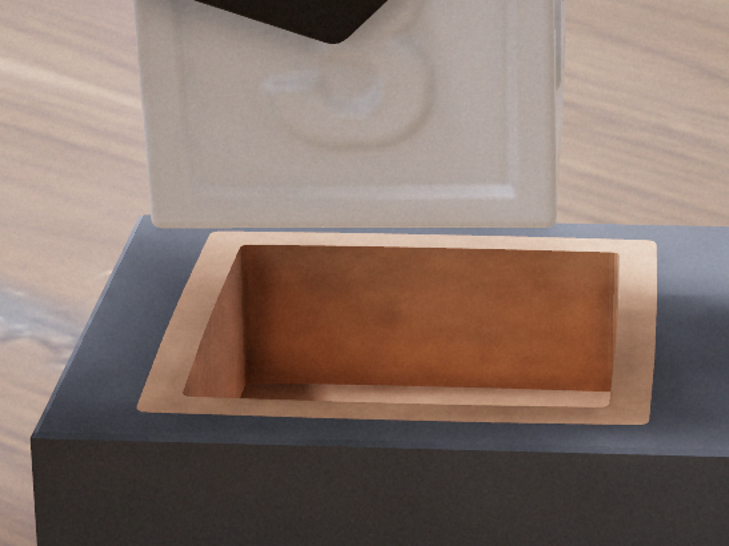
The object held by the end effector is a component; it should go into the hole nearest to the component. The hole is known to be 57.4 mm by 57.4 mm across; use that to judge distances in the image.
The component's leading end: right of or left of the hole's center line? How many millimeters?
Left, 6 mm

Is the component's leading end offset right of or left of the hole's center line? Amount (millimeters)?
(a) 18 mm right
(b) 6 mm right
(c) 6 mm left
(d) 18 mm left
c

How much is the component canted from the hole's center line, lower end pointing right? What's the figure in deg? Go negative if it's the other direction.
1

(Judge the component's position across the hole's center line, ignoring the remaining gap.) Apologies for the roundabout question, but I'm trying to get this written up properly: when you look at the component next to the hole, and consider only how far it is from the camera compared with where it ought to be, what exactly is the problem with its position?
It's too close to the camera

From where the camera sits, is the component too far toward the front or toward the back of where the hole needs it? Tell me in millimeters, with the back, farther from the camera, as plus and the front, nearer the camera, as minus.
-15 mm

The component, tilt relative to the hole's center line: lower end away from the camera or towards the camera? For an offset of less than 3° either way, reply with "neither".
Away

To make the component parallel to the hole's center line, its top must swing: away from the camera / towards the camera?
Away

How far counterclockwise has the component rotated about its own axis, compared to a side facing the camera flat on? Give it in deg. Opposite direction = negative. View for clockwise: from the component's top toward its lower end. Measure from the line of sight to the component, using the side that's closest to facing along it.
-6
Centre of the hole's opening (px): (412, 320)
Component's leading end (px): (368, 145)
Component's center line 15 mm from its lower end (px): (364, 41)
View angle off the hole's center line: 68°
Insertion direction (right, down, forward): [0.01, 0.92, 0.38]
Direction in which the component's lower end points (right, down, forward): [0.03, 0.88, 0.48]
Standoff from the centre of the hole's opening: 31 mm
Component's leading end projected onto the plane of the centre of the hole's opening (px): (372, 363)
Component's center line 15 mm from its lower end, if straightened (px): (366, 36)
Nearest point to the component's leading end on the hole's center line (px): (410, 108)
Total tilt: 7°
